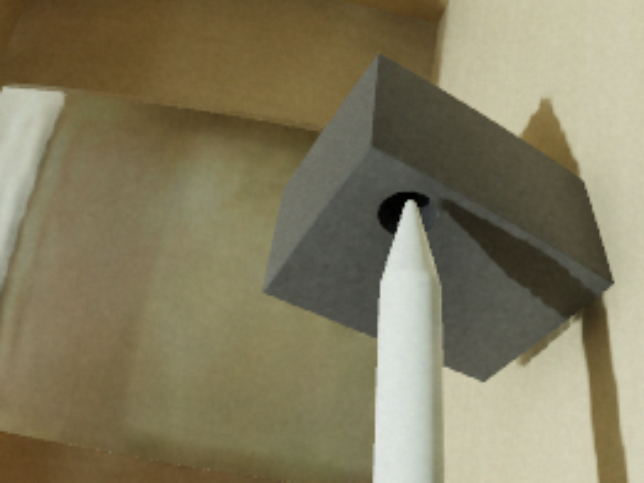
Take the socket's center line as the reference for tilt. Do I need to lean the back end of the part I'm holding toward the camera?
Yes.
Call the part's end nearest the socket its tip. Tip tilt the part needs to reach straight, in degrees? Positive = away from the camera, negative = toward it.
+8°
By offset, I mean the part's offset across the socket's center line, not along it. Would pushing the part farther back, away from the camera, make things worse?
No
